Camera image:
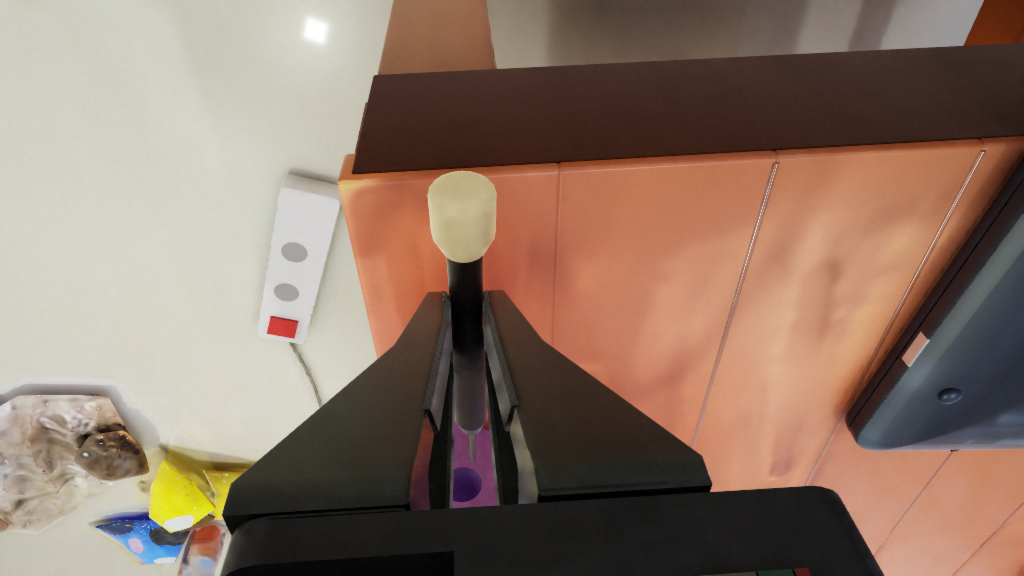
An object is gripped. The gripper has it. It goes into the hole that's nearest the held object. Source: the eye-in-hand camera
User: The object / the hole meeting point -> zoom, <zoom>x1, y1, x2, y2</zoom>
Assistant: <zoom>370, 330, 560, 520</zoom>
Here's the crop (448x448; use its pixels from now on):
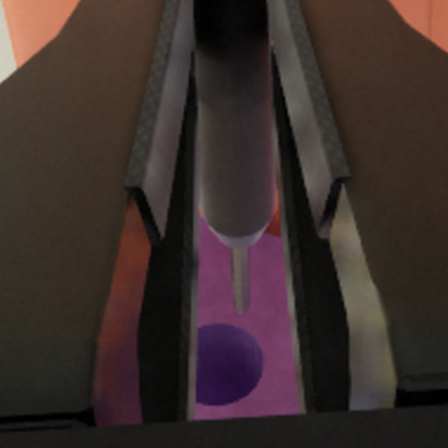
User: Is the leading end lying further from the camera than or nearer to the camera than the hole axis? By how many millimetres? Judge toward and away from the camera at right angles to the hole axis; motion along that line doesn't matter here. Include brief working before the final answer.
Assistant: Leading end at (242, 313), hole at (217, 363)
Gap along the axis ≈ 14.1 mm
Pushed straight in, it lands at (244, 371)
Its miss has a component of 9.1 px nearer to the camera
Scale that way ≈ 6.29 px/mm
Offset = 9.1 / 6.29 = 1.4 mm
Final answer: nearer, 1.4 mm
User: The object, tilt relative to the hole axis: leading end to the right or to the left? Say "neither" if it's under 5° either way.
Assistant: neither
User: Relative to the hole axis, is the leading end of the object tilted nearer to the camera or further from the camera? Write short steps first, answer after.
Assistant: If it were straight, the object would be seen about 34° from end-on
It's seen about 26° from end-on
Its tail end leans 34 - 26 = 8° nearer to the camera, so its leading end points further from the camera
Final answer: further
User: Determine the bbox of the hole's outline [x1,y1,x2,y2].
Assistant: [171, 323, 264, 405]
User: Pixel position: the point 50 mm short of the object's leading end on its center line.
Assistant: (234, 105)
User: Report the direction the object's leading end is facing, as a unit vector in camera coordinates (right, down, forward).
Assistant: [-0.03, 0.66, 0.75]
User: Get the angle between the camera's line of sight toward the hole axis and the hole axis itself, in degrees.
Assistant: 32°
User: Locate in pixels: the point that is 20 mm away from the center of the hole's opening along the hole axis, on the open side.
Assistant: (213, 279)
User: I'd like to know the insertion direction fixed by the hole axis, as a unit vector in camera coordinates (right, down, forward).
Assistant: [-0.02, 0.76, 0.65]
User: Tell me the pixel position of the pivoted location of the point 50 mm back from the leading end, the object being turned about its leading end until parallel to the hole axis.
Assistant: (234, 56)
